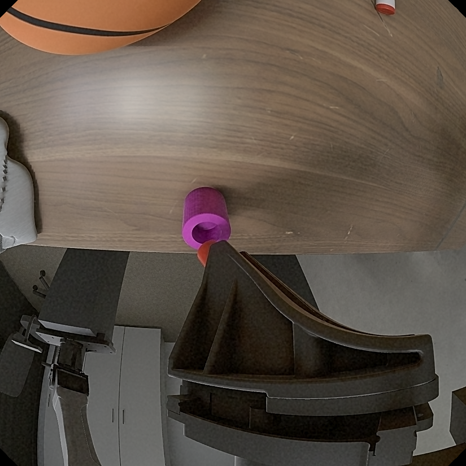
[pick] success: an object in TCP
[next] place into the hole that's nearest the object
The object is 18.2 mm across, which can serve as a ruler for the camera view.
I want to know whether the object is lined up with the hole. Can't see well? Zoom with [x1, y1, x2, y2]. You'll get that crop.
[160, 190, 260, 290]
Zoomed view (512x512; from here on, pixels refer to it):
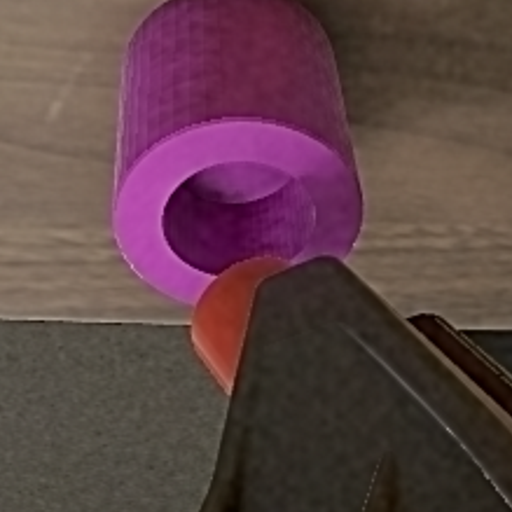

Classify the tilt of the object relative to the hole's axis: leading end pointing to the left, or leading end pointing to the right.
Left

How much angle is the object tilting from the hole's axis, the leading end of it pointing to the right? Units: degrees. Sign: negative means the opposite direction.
-21

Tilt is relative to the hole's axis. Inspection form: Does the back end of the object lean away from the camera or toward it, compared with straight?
The back end leans 11° toward the camera.

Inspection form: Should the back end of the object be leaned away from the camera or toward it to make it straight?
The back end should be leaned 11° away from the camera.

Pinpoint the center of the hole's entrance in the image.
[238, 222]

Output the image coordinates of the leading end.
[251, 314]

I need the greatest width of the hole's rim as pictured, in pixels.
154

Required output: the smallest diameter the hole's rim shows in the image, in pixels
116

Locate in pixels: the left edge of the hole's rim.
[162, 227]

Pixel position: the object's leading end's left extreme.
[189, 333]

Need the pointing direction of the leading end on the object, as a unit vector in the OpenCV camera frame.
[-0.49, -0.44, 0.75]

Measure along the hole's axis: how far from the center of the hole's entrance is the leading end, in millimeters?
19 mm

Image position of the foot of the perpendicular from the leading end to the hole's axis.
[245, 313]

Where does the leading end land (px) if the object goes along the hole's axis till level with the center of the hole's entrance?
[244, 222]
